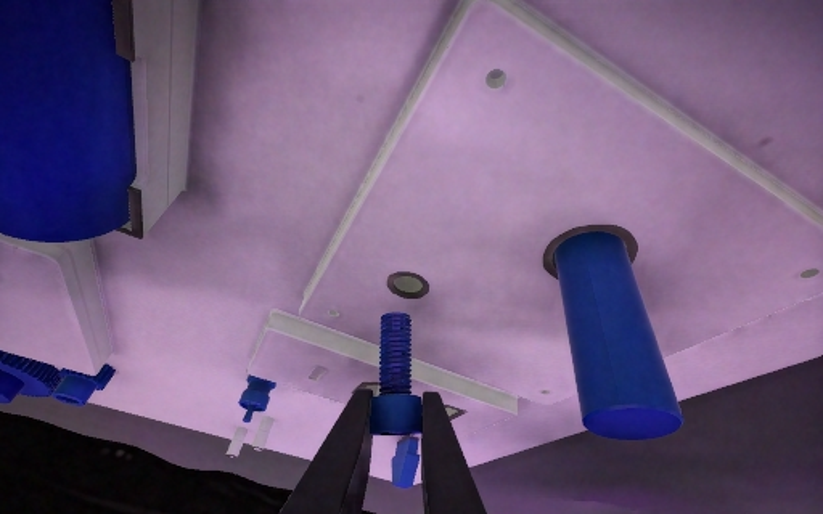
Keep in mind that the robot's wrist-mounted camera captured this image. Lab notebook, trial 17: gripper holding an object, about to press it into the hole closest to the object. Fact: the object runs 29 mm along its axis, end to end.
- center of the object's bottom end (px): (395, 317)
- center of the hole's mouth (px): (407, 285)
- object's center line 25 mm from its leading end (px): (397, 417)
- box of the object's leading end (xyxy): [380, 312, 411, 322]
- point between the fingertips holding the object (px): (403, 395)
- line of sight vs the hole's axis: 52 deg
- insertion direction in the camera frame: [0.12, -0.74, 0.67]
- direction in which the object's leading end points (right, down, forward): [-0.03, -0.89, 0.46]
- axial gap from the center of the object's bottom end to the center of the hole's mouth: 13.0 mm
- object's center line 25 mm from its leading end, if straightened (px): (379, 410)
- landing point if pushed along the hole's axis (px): (402, 279)
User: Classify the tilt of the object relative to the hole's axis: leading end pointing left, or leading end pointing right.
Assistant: left
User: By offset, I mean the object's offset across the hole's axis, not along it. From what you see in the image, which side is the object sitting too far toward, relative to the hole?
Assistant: The left
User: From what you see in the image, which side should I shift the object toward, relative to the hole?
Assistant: The right
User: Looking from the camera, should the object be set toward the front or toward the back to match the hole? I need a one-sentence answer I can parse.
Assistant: It should be set toward the back.
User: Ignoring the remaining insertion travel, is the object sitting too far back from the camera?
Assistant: No.
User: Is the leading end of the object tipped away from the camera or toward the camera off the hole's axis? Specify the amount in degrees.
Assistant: toward, 14 deg
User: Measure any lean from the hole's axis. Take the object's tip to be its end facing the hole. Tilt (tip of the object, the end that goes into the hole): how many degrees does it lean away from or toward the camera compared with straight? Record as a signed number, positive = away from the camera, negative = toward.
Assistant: -14°
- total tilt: 17 deg
